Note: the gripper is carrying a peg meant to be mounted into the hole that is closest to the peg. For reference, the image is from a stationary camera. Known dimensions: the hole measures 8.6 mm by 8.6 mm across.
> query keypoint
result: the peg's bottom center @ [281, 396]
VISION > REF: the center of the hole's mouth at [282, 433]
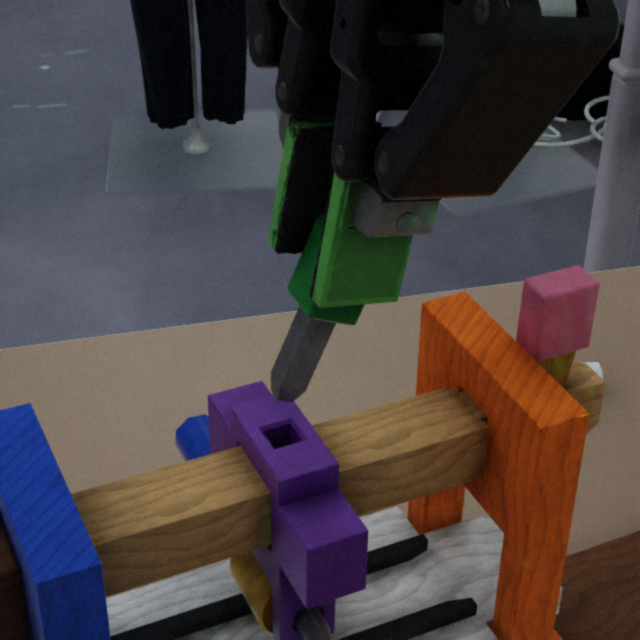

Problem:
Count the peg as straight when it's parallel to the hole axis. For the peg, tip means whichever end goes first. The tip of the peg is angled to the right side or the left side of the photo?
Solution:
It is angled to the left side.

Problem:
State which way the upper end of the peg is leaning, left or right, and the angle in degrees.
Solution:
Right, 21.8 degrees

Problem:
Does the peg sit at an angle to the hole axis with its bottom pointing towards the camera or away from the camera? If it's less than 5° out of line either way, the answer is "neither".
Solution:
Towards

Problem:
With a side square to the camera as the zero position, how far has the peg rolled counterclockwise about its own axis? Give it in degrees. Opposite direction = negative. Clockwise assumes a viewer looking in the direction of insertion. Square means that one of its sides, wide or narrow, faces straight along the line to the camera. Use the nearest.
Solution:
33.4

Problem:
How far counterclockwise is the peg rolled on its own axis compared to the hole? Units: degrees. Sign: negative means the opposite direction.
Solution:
-3.1
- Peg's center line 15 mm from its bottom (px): [301, 350]
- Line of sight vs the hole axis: 50.4°
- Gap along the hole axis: 13.0 mm
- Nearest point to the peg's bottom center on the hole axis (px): [282, 396]
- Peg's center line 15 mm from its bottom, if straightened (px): [281, 352]
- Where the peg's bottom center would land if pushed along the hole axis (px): [281, 433]
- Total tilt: 23.9°
